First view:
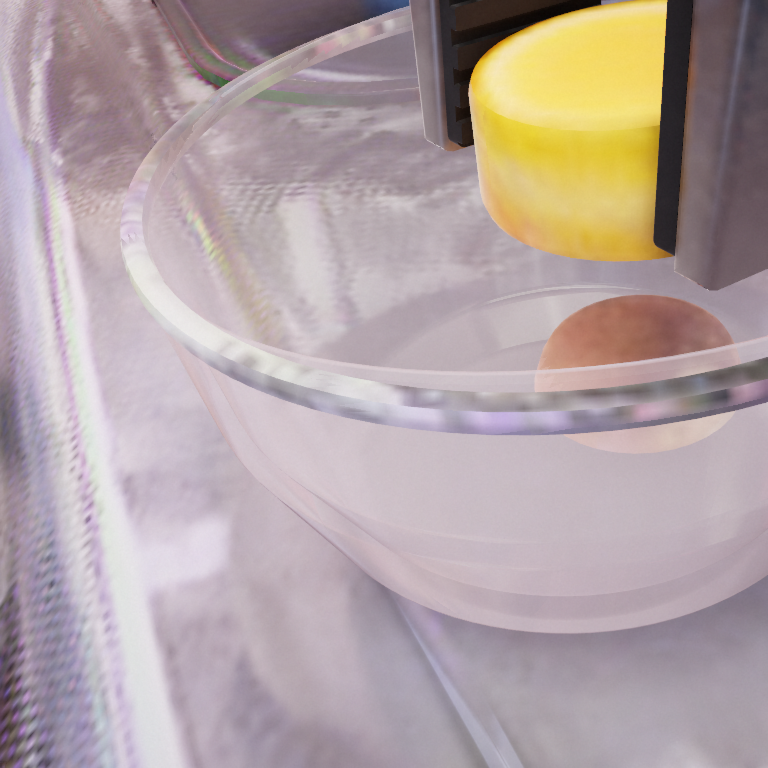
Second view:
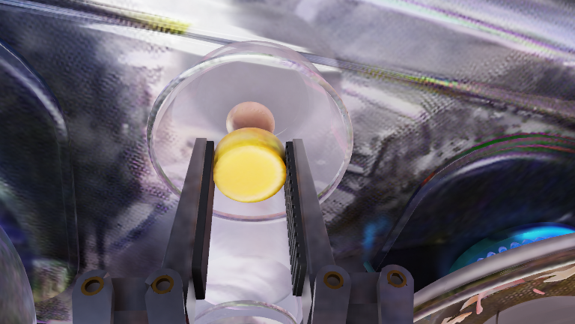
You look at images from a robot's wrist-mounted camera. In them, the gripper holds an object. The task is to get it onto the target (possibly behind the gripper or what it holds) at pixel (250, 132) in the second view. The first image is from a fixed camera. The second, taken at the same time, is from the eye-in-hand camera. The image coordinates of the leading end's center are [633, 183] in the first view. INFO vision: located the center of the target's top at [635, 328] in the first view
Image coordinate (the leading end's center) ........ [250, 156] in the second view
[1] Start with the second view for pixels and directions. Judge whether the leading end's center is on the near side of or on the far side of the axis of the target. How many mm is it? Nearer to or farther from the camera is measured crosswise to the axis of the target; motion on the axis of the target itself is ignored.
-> 0.3 mm to the near side

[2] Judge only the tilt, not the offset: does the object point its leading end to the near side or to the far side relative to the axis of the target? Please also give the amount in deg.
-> 3 degrees to the far side

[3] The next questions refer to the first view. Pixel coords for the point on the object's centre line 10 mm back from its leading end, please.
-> [628, 96]

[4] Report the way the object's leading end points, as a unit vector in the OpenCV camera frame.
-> [0.19, 0.76, 0.63]

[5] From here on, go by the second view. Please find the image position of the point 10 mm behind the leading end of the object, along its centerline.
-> [249, 169]

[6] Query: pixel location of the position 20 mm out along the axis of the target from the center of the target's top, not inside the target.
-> [250, 157]

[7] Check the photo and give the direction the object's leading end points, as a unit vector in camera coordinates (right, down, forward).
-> [-0.06, -0.58, 0.81]

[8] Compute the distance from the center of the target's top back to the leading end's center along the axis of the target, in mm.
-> 19.4

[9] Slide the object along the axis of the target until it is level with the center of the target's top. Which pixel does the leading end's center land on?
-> [250, 132]

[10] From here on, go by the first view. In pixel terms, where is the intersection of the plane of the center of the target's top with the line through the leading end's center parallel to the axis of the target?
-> [633, 329]
